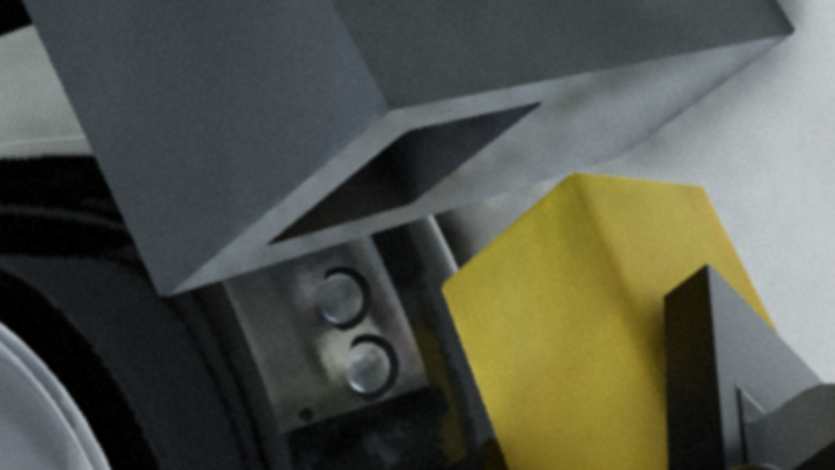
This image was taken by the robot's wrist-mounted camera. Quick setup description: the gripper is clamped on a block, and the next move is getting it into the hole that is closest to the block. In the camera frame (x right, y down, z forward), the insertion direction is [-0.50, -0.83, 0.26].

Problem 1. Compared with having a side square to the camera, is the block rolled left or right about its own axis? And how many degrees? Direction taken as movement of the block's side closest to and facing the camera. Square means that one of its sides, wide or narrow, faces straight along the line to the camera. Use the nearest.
left, 36 degrees
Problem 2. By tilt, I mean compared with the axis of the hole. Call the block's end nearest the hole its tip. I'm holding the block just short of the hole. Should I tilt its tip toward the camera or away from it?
Toward the camera.
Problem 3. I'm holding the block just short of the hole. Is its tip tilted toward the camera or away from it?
Away from the camera.
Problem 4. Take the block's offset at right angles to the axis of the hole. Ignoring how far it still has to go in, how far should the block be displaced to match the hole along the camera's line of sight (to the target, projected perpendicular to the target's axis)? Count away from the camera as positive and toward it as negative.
-10.8 mm
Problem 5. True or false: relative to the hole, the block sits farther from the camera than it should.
True
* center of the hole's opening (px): [409, 171]
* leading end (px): [573, 232]
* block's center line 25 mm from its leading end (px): [652, 409]
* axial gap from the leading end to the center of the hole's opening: 15.4 mm
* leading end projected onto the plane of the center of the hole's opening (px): [516, 130]
